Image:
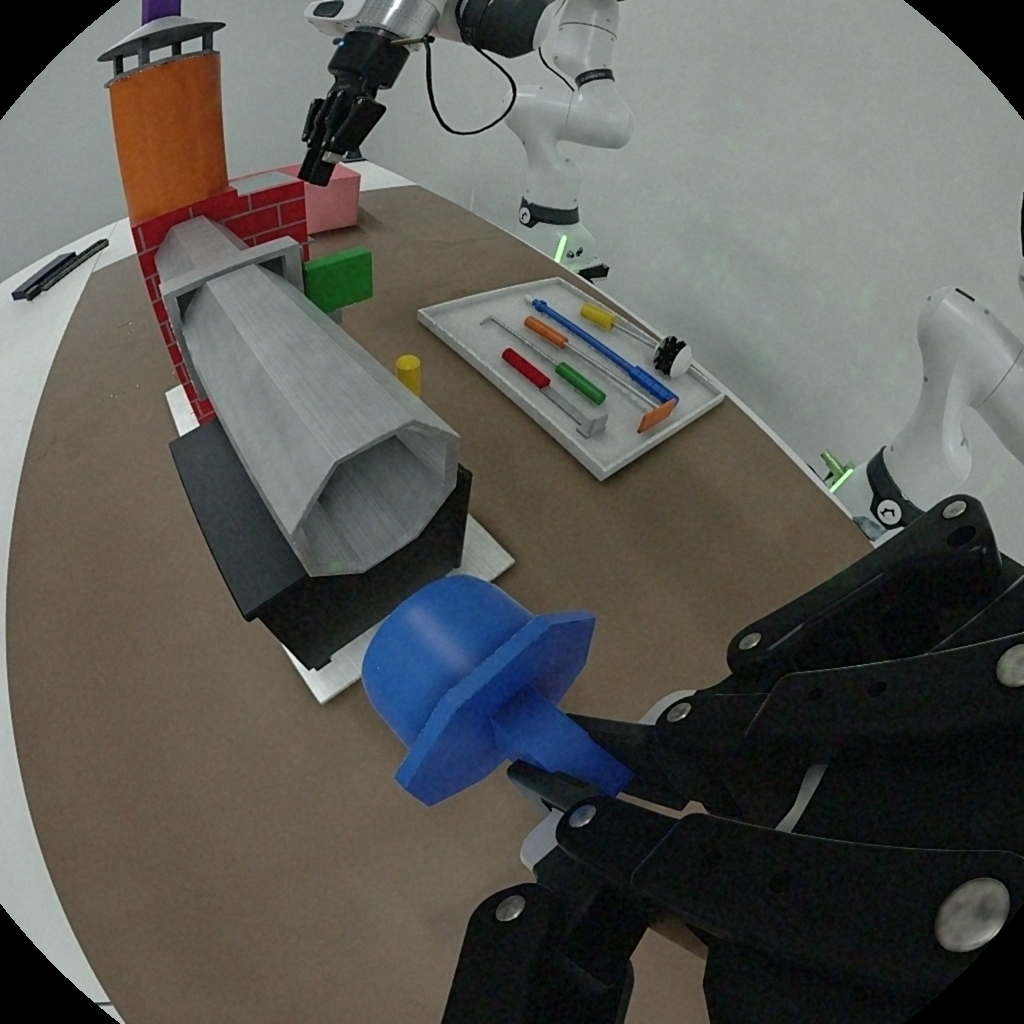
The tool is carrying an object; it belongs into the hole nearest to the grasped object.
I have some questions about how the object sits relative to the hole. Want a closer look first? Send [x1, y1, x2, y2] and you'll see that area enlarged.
[190, 350, 690, 850]
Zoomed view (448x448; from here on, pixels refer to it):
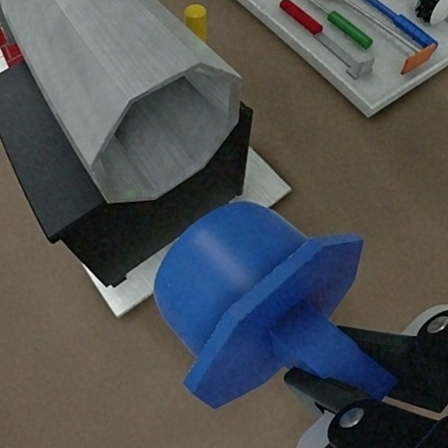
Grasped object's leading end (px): [214, 260]
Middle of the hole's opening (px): [173, 140]
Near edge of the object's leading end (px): [182, 232]
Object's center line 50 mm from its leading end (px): [333, 370]
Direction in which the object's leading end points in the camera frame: [-0.70, -0.47, 0.53]
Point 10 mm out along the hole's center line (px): [190, 160]
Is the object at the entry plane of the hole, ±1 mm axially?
No
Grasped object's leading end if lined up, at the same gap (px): [245, 222]
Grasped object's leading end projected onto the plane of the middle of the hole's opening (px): [148, 178]
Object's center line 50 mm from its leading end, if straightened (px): [324, 378]
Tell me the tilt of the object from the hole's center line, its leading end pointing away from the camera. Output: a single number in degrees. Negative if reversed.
15
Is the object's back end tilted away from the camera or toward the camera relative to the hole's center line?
Toward
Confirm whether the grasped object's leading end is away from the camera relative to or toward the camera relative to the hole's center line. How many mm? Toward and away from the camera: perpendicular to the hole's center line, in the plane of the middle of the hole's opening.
Away, 9.0 mm
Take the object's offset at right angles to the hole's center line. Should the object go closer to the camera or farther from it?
Closer
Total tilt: 15°
